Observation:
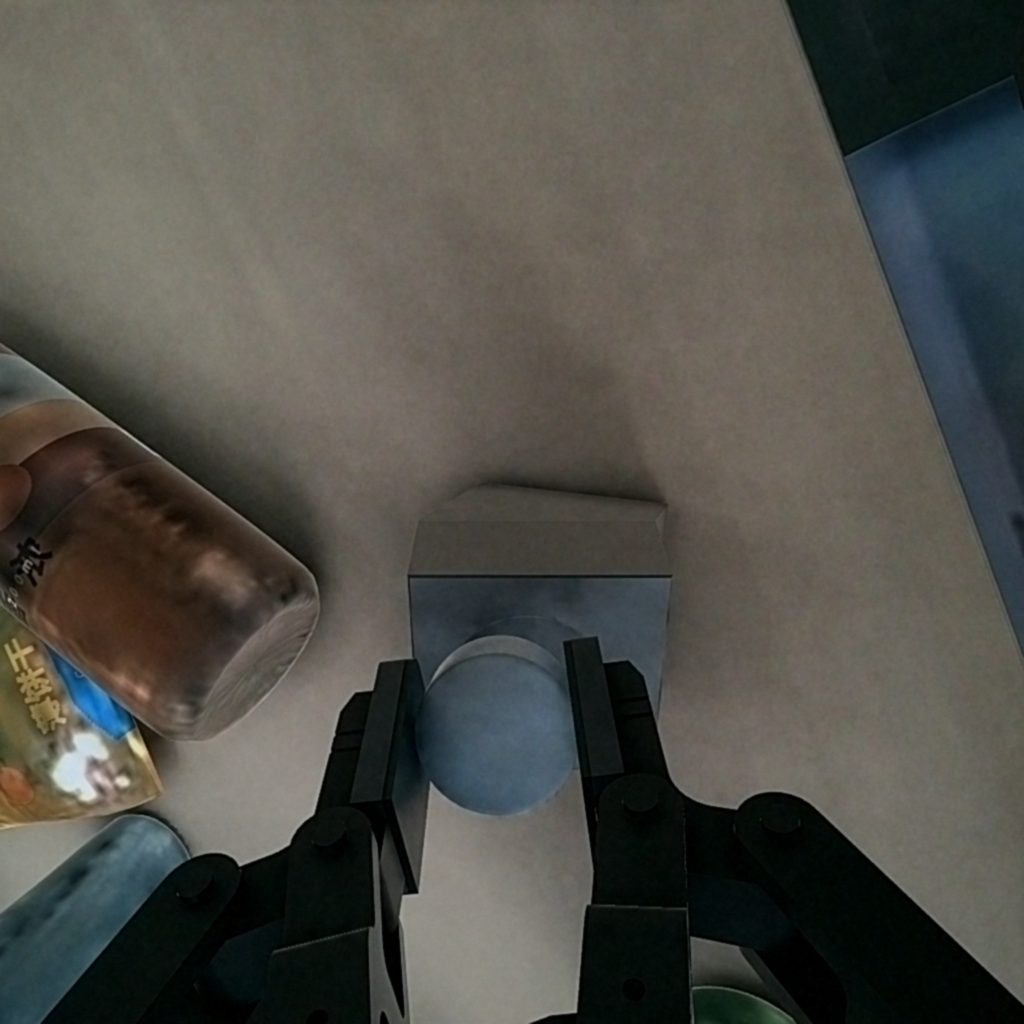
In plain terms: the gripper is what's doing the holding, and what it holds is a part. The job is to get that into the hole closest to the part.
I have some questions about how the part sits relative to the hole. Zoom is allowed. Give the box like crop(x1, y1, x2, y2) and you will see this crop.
crop(280, 450, 680, 850)
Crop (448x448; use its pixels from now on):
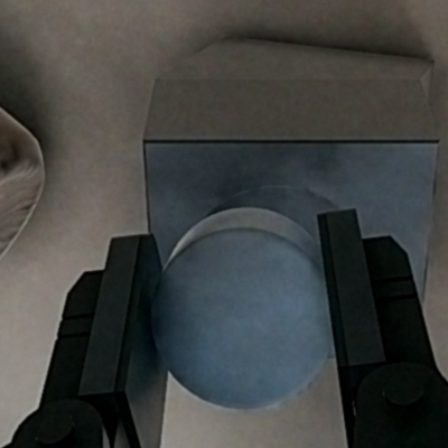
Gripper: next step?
Swing the part's back end 2 deg right and 23 deg away from the camera, pivoting on its leading end. Shift the part 5.3 mm right and 9.6 mm away from the camera. Then guide it straight in.
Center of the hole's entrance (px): (276, 255)
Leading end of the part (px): (248, 289)
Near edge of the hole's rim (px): (275, 185)
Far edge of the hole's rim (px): (276, 319)
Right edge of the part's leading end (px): (332, 289)
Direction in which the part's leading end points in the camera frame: [0.04, -0.06, 1.00]
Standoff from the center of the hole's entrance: 21.8 mm
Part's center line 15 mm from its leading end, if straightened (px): (247, 349)
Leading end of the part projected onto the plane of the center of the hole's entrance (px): (249, 216)
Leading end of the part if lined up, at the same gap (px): (278, 330)
